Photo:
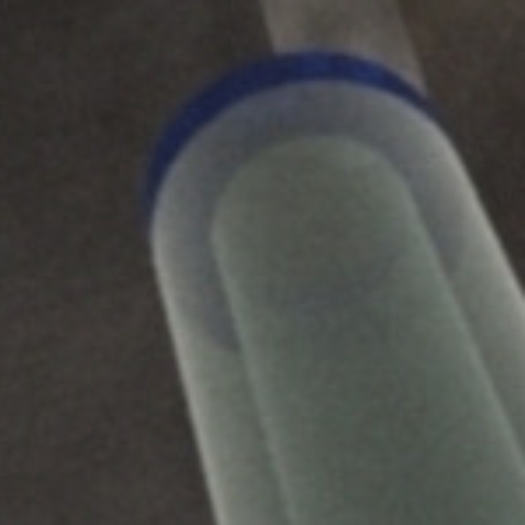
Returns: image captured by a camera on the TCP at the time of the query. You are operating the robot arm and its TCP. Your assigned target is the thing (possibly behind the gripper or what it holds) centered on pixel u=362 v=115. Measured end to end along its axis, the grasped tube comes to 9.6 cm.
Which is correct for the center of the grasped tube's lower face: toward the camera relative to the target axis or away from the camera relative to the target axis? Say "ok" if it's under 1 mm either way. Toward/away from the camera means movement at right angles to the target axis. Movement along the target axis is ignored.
ok
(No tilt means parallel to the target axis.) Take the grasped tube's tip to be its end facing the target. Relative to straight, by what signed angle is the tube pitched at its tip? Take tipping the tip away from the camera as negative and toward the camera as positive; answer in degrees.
-5°
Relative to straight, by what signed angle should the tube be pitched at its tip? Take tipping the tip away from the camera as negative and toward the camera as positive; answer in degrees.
+5°
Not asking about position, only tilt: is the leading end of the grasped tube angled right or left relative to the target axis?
Left
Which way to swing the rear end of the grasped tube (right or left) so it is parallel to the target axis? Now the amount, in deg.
Left, 2°
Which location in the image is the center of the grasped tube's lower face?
[301, 194]
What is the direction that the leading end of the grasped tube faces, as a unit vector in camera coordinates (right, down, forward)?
[-0.20, -0.46, 0.87]
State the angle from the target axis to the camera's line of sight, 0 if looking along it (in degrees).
33°
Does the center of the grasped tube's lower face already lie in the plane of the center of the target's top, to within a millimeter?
No
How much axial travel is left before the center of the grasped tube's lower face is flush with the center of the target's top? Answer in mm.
9 mm
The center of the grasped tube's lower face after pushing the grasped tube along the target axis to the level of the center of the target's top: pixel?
[286, 140]
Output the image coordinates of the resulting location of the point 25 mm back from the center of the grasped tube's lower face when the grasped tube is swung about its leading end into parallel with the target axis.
[347, 362]
